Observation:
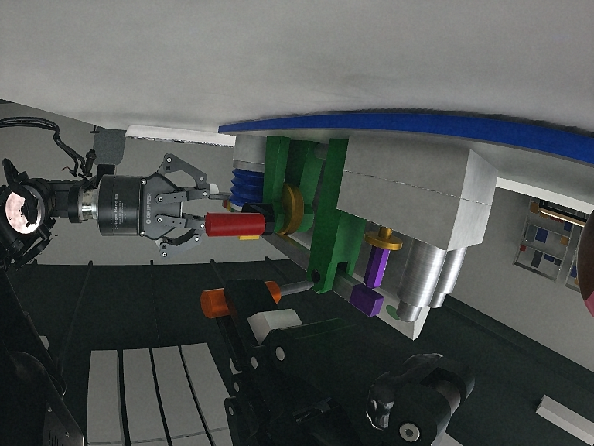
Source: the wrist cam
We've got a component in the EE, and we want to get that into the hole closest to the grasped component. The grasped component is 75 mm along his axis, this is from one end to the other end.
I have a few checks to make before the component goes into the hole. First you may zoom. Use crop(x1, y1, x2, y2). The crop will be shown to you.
crop(260, 230, 370, 340)
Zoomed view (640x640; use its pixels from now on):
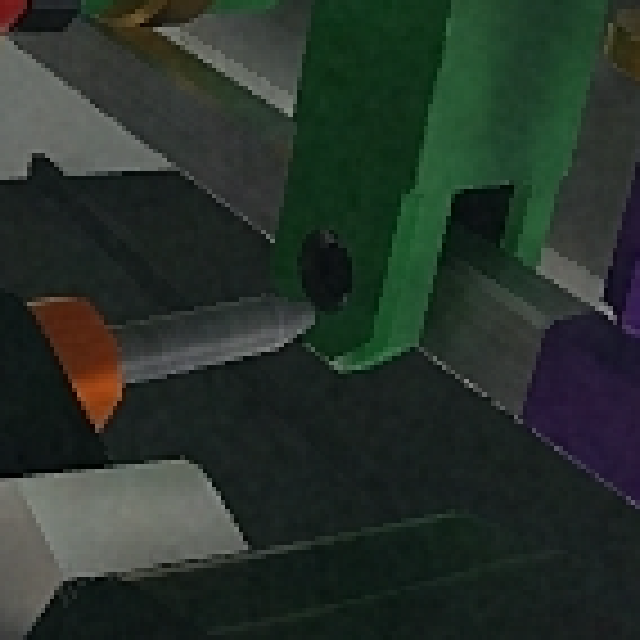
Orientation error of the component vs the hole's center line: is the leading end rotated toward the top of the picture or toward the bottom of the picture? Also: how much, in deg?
2° up
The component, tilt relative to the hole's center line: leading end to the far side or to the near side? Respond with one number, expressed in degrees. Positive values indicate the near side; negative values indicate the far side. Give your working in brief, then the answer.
If it were straight, the component would be seen about 53° from end-on
It's seen about 43° from end-on
Its back end leans 53 - 43 = 10° to the near side, so its leading end points to the far side
Final answer: -10
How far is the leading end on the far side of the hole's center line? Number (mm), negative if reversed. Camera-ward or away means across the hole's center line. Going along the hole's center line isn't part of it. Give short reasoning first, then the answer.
Leading end at (305, 314), hole at (325, 271)
Gap along the axis ≈ 12.3 mm
Pushed straight in, it lands at (388, 299)
Its miss has a component of 57.5 px to the near side
Scale that way ≈ 5.28 px/mm
Offset = 57.5 / 5.28 = 10.9 mm
Final answer: -10.9
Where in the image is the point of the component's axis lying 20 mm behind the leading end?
(175, 343)
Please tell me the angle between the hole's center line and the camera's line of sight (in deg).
52
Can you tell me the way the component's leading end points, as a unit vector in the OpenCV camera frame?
[0.71, 0.01, 0.70]
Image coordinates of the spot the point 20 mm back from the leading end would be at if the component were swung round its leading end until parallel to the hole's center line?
(155, 339)
